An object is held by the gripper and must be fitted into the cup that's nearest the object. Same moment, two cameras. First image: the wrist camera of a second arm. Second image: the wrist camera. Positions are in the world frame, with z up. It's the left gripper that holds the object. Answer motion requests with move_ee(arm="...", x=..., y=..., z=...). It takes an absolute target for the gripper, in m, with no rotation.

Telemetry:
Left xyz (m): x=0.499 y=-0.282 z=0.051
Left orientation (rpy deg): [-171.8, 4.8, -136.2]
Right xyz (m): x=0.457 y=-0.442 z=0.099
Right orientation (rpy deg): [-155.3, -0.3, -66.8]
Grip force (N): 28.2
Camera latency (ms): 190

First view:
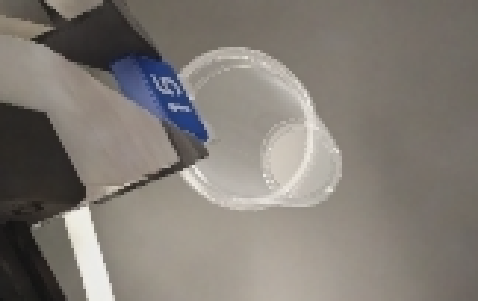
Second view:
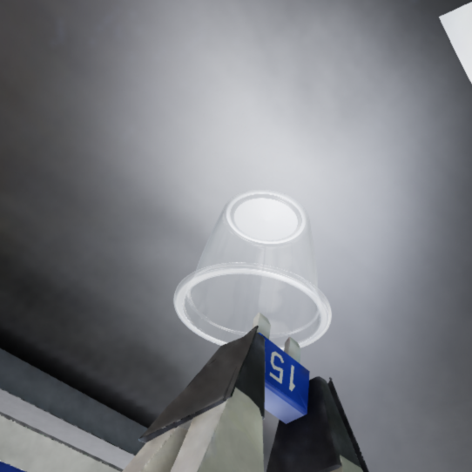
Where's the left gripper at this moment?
x=0.499 y=-0.282 z=0.051
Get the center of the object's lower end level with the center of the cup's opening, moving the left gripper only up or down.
move_ee(arm="left", x=0.499, y=-0.282, z=0.048)
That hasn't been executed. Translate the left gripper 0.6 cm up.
move_ee(arm="left", x=0.499, y=-0.282, z=0.057)
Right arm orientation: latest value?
[-155.3, -0.3, -66.8]
